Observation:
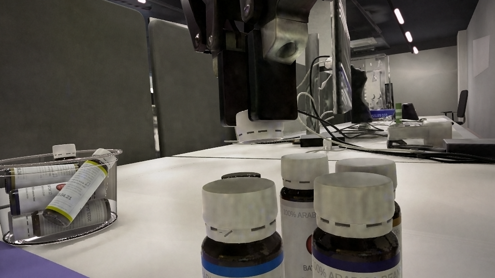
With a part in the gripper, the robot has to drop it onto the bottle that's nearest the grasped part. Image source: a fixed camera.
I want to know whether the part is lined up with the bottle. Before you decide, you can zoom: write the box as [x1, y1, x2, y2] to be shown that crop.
[200, 80, 330, 210]
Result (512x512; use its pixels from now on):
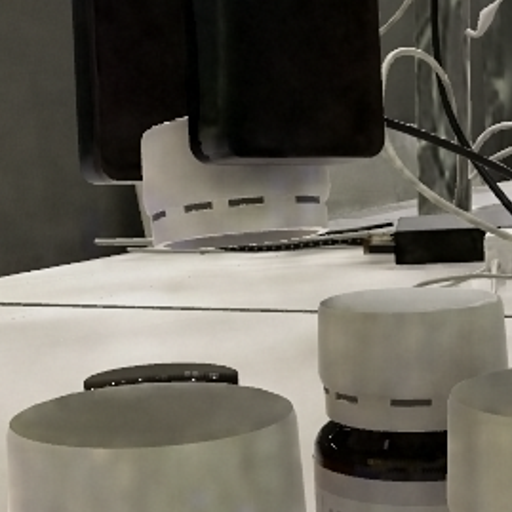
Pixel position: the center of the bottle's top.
[161, 376]
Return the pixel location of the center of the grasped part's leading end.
[241, 239]
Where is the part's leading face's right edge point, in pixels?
[328, 231]
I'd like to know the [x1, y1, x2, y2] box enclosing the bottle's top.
[83, 362, 237, 393]
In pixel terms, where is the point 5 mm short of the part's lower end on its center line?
[237, 197]
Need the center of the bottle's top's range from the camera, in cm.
14.5 cm
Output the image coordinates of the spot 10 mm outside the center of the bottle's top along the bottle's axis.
[156, 292]
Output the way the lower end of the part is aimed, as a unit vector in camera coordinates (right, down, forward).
[0.09, 0.99, -0.09]
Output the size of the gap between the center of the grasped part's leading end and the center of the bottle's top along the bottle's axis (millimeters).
15.6 mm
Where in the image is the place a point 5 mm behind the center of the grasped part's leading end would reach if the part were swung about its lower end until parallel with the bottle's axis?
[238, 197]
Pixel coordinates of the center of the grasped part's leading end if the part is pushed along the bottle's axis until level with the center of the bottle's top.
[248, 370]
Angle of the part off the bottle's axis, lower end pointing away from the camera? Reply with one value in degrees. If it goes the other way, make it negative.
-9
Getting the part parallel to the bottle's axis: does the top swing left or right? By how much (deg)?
Right, 2 degrees
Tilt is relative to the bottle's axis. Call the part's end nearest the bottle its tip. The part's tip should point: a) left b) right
a
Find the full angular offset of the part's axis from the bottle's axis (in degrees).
10 degrees
